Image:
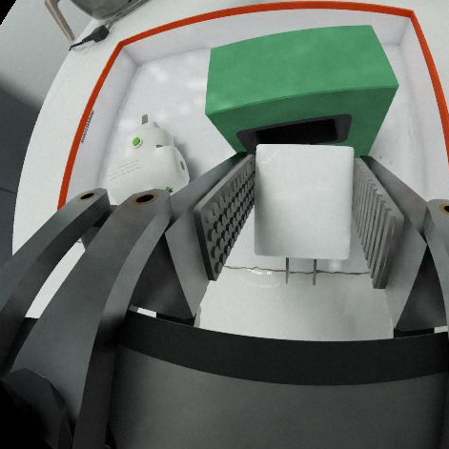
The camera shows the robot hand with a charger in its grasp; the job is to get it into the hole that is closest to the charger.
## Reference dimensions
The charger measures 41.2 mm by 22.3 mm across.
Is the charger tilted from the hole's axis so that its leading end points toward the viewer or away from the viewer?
toward

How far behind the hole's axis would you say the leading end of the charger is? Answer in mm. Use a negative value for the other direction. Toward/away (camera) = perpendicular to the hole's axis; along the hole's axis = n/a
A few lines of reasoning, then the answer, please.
Leading end at [305, 148], hole at [295, 136]
Gap along the axis ≈ 8.7 mm
Pushed straight in, it lands at [303, 131]
Its miss has a component of 3.3 px toward the viewer
Scale that way ≈ 1.0 px/mm
Offset = 3.3 / 1.0 = 3.3 mm
So: -3.3

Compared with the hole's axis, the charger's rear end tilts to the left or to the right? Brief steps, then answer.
Leading end at [305, 148]
50 mm back along its center line: [301, 257]
If it were straight, that would be at [322, 261]
The difference has a component of 20.9 px to the left
At about 2.3 px/mm, that's 20.9 / 2.3 = 9.1 mm
Its rear end leans asin(9.1 / 50) = 10° that way, so its leading end points to the right
So: left

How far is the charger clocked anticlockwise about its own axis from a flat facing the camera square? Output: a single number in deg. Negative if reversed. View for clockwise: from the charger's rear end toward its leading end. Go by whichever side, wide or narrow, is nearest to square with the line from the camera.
3

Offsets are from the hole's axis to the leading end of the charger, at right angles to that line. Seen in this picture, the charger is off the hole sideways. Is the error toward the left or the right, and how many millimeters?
Toward the right, 3.7 mm

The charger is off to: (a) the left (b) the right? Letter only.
b
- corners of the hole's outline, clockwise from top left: [246, 132], [341, 117], [337, 140], [258, 153]
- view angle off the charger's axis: 80°
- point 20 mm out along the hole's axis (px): [301, 175]
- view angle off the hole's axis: 62°
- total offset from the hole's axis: 5.0 mm
